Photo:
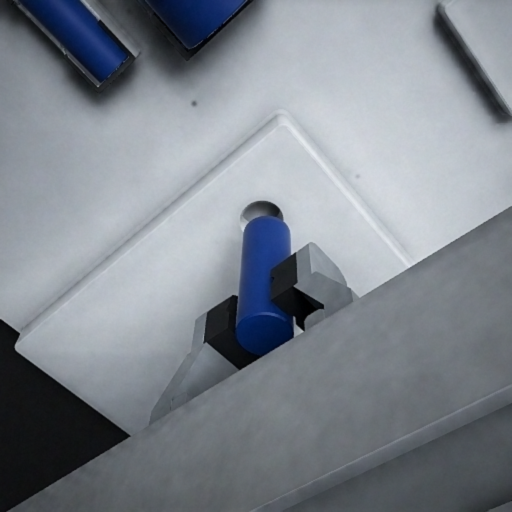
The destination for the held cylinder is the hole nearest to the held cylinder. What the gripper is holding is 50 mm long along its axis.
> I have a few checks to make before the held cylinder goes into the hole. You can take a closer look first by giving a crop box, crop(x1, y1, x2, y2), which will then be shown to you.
crop(140, 130, 430, 420)
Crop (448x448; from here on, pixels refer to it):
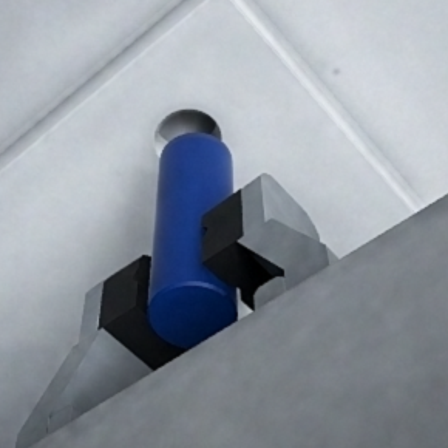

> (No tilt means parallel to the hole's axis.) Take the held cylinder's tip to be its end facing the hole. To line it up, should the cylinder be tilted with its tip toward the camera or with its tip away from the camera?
Tilt it 6° with its tip away from the camera.

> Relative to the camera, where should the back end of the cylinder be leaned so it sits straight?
Toward the camera

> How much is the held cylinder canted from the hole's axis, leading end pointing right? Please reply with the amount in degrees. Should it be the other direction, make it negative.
+4

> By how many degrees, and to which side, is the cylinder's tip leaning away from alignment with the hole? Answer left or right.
4 degrees, right

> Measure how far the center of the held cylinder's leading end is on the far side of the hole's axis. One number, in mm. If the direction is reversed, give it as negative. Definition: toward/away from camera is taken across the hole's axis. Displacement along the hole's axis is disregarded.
-7.8

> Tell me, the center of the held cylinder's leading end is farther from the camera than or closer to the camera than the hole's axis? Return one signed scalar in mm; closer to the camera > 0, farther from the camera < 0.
+7.8
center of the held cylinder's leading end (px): (196, 162)
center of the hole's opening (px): (187, 140)
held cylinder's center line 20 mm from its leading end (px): (194, 216)
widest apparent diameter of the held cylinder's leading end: 73 px
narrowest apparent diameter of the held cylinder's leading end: 61 px
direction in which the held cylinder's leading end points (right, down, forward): [0.03, -0.59, 0.81]
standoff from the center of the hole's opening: 27.4 mm
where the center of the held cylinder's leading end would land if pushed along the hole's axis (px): (190, 111)
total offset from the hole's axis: 7.9 mm
